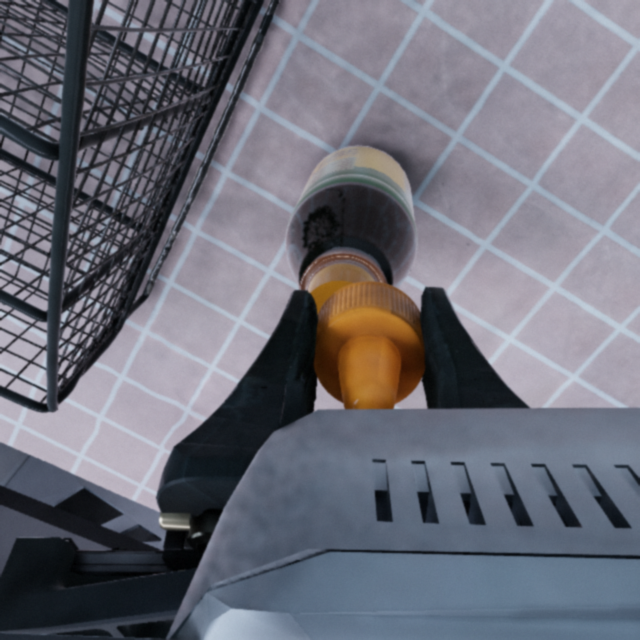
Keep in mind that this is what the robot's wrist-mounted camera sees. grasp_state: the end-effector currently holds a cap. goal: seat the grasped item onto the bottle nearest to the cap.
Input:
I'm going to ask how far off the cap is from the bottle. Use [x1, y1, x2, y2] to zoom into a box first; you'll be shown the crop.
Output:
[180, 200, 510, 530]
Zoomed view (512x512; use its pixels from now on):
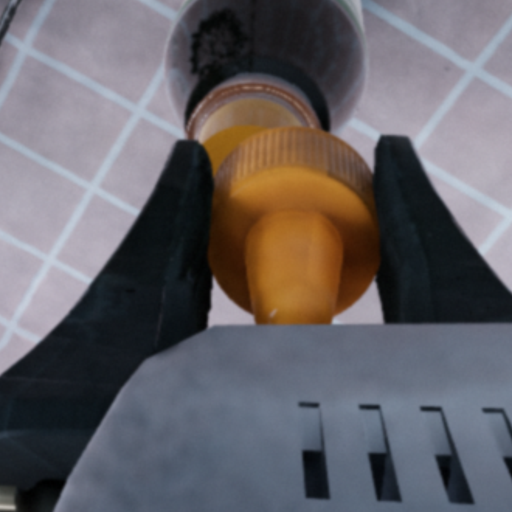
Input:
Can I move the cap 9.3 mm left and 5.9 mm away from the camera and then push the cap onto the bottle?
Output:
No. Tilt the cap's rear end 4 degrees away from the camera, pivoting on its leading end. Then make that move, and slide it straight on.
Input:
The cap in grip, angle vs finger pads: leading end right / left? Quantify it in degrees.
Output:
Right, 1 degree
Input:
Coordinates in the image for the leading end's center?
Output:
(293, 205)
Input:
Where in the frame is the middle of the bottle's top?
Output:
(248, 181)
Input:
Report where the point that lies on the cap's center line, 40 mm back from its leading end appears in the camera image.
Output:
(292, 310)
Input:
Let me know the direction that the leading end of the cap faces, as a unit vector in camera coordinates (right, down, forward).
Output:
[0.08, -0.37, 0.92]
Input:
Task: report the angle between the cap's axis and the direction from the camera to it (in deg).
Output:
23 degrees
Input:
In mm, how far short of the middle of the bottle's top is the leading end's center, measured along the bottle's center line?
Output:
20.3 mm
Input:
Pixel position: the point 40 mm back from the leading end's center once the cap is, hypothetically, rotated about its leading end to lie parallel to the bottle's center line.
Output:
(287, 326)
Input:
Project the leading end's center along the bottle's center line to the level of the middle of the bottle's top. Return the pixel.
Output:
(295, 160)
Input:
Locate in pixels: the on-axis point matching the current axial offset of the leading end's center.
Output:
(241, 227)
